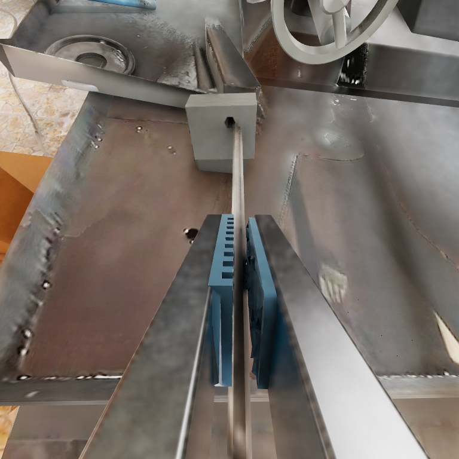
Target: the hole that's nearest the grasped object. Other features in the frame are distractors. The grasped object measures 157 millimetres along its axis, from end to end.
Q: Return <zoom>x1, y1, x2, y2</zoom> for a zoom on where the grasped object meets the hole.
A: <zoom>200, 80, 300, 180</zoom>
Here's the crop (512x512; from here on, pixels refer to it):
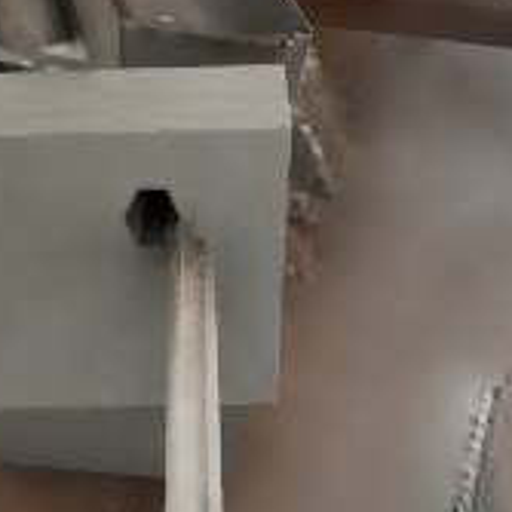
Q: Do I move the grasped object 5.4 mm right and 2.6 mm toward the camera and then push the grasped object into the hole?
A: Not yet. That move goes the wrong way. Shift the grasped object 5.4 mm left and 2.6 mm toward the camera. Then guide it straight in.
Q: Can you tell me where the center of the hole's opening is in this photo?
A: (152, 218)
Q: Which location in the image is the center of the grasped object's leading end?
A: (192, 258)
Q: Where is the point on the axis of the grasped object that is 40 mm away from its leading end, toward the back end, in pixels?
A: (193, 442)
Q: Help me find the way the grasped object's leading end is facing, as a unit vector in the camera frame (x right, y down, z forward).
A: [0.02, -0.78, 0.63]
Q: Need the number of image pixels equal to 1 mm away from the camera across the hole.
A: 8.0
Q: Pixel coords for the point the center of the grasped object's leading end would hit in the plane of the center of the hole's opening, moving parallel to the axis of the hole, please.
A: (192, 240)
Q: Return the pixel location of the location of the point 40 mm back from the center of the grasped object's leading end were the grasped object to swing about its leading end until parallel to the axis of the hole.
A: (186, 433)
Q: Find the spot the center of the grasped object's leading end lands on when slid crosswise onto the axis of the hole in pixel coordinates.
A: (150, 235)
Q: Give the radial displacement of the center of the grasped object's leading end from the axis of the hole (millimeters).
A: 6.0 mm
